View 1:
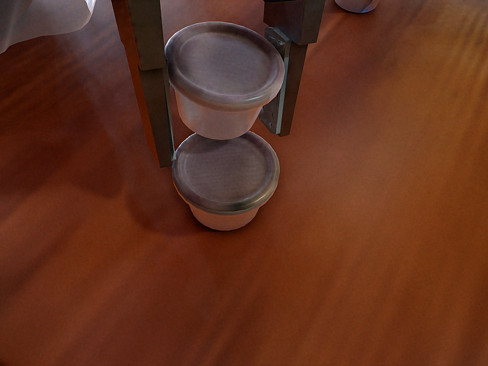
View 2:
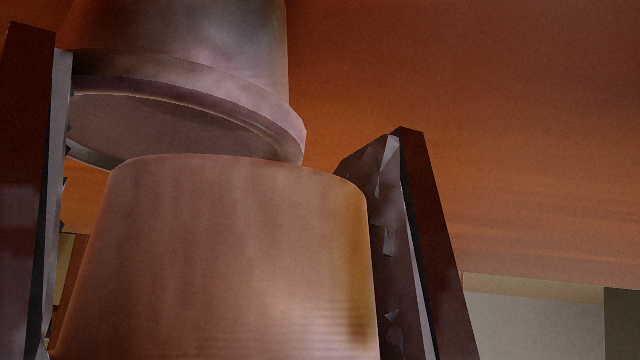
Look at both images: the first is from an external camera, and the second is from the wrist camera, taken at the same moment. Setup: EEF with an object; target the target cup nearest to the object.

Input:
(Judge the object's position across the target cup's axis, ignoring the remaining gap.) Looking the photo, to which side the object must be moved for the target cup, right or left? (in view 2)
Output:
Left
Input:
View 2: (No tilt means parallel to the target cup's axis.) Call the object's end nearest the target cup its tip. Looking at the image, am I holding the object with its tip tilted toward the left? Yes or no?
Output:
Yes
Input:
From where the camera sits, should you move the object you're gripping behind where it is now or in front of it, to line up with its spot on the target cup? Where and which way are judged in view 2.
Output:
Behind
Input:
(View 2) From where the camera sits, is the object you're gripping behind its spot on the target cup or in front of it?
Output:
In front
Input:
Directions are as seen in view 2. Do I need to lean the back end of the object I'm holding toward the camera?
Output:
Yes.
